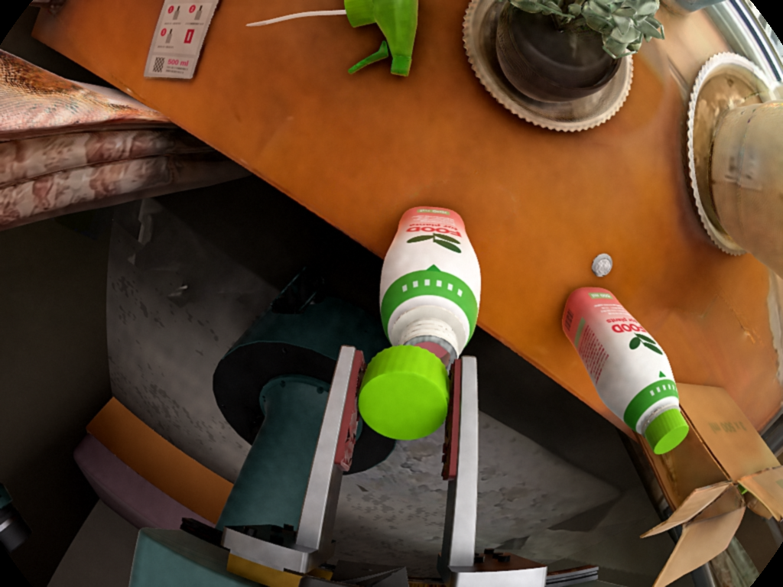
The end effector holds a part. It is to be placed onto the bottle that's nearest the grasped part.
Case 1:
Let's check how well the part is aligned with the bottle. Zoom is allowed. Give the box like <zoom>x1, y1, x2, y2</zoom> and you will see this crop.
<zoom>350, 310, 500, 460</zoom>
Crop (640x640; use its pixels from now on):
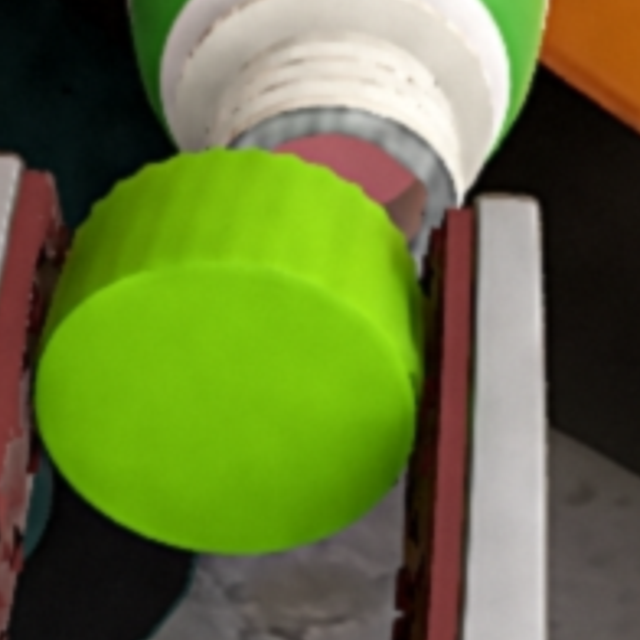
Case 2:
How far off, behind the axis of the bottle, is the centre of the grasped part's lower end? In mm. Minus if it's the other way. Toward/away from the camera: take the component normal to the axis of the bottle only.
-2.4
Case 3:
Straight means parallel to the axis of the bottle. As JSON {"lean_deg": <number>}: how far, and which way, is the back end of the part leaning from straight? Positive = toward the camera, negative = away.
{"lean_deg": 7.7}
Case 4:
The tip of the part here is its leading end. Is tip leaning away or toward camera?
away
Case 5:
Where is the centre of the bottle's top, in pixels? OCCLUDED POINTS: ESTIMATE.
[329, 212]
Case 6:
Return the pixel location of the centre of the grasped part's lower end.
[241, 305]
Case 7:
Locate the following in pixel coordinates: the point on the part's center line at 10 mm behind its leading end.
[230, 374]
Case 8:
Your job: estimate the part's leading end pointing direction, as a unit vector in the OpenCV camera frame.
[0.13, -0.32, 0.94]
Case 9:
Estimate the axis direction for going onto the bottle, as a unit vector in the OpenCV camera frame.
[0.12, -0.44, 0.89]
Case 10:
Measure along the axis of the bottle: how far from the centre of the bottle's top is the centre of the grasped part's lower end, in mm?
17.2 mm
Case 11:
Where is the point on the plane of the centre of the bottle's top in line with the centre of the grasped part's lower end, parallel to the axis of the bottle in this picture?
[255, 187]
